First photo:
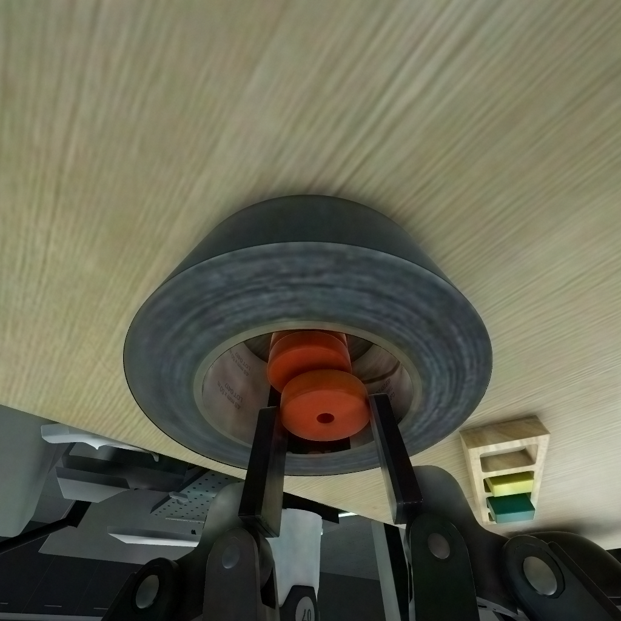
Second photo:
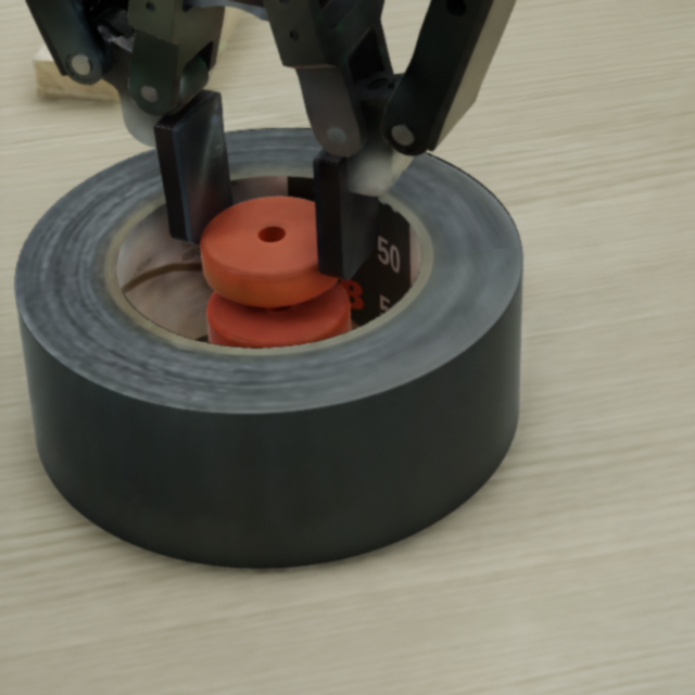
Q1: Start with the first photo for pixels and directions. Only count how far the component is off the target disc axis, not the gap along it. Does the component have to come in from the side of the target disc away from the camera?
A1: Yes
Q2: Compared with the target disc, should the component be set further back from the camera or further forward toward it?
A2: Further forward
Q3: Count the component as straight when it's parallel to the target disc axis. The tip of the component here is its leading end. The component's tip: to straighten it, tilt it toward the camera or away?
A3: Toward, by 2°.
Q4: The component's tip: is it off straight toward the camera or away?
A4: Away, by 2°.
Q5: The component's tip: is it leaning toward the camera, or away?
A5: away
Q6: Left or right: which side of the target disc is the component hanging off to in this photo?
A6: right
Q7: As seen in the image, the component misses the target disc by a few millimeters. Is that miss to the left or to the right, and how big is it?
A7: To the right, 6.2 mm
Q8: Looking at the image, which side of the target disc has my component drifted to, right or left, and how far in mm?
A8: Right, 6.2 mm
